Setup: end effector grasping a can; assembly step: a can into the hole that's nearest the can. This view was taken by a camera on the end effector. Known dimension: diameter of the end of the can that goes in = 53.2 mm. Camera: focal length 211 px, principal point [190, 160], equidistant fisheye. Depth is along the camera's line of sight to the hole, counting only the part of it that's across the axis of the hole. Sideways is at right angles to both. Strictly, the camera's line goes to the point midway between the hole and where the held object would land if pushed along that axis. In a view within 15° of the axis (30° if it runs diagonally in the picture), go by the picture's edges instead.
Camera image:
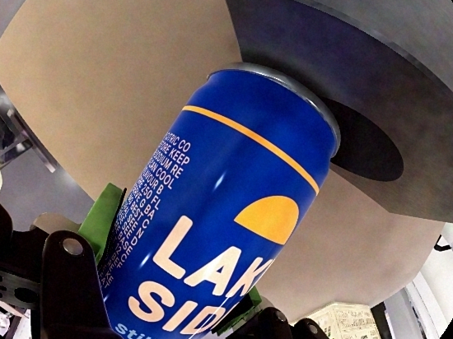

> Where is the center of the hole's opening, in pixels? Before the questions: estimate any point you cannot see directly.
[335, 142]

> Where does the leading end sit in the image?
[274, 109]

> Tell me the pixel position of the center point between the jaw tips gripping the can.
[167, 236]

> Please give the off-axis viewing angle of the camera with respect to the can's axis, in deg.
67 deg

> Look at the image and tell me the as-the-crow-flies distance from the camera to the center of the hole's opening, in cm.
8.2 cm

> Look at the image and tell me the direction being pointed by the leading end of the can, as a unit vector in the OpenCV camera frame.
[0.54, -0.84, -0.02]

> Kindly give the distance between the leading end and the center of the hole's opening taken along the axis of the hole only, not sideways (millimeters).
2.4 mm

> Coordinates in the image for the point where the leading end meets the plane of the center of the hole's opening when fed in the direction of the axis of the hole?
[277, 104]

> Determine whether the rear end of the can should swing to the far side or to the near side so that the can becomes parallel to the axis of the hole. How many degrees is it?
Far side, 3 deg

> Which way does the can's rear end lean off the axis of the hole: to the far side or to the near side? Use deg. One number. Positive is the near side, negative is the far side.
+3

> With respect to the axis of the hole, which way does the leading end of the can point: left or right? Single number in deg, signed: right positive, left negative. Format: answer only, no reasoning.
-1
